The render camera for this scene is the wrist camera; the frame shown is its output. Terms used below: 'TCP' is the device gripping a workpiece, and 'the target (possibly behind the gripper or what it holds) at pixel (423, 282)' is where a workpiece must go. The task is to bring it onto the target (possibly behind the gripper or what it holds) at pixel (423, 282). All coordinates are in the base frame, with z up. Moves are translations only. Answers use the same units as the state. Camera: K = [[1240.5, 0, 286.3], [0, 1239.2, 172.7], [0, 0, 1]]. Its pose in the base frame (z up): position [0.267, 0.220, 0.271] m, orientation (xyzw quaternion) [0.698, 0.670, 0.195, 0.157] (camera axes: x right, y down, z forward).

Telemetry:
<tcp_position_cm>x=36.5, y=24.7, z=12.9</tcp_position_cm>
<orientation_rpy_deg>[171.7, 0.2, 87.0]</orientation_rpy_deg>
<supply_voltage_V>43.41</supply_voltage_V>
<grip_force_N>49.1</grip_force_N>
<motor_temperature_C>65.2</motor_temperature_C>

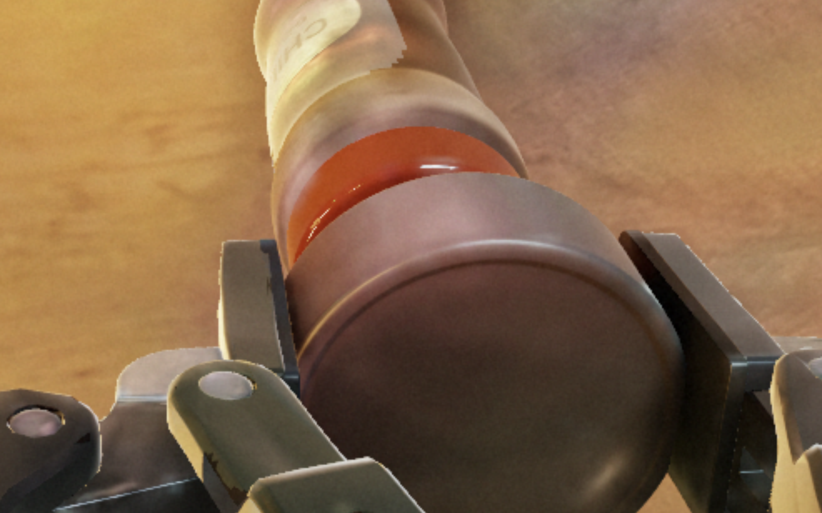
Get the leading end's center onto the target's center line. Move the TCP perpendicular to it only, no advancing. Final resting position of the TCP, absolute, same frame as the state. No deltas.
x=37.4, y=24.8, z=12.9
